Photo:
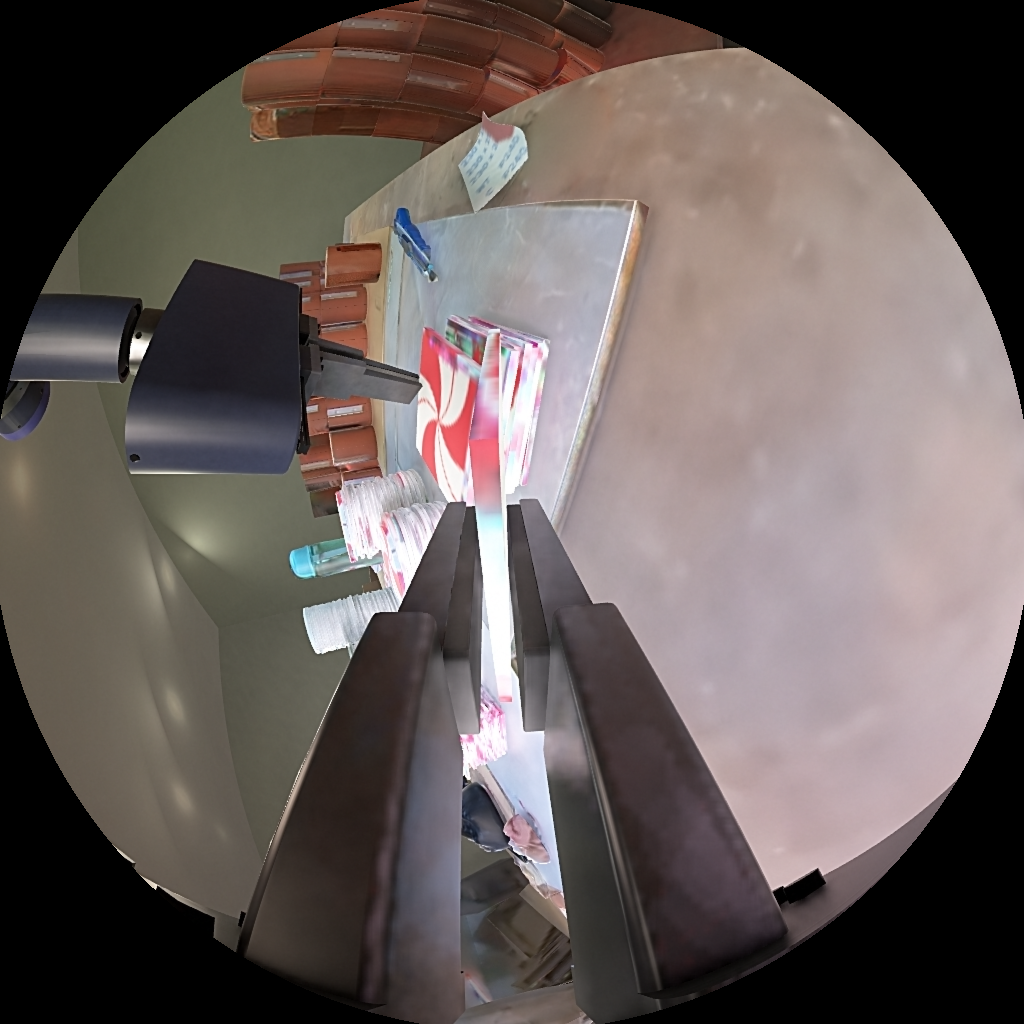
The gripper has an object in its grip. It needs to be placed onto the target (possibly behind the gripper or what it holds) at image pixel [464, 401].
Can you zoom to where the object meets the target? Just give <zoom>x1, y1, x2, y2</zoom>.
<zoom>280, 280, 650, 650</zoom>
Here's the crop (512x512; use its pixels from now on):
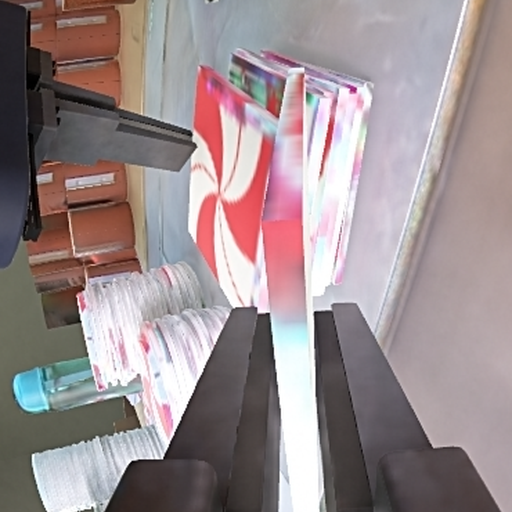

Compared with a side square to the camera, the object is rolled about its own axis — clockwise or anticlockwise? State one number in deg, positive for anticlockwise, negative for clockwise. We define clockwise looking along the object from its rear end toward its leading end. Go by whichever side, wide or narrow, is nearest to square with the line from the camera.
-29

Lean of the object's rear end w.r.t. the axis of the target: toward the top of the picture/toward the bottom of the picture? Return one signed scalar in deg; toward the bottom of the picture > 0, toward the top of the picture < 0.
0

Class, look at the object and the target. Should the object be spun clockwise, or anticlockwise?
anticlockwise

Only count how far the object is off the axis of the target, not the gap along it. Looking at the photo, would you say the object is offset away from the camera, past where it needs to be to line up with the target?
No
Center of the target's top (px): (255, 167)
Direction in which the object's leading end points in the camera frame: [0.86, -0.20, 0.47]
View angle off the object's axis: 70°
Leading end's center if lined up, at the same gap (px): (221, 170)
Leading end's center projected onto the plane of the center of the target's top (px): (266, 188)
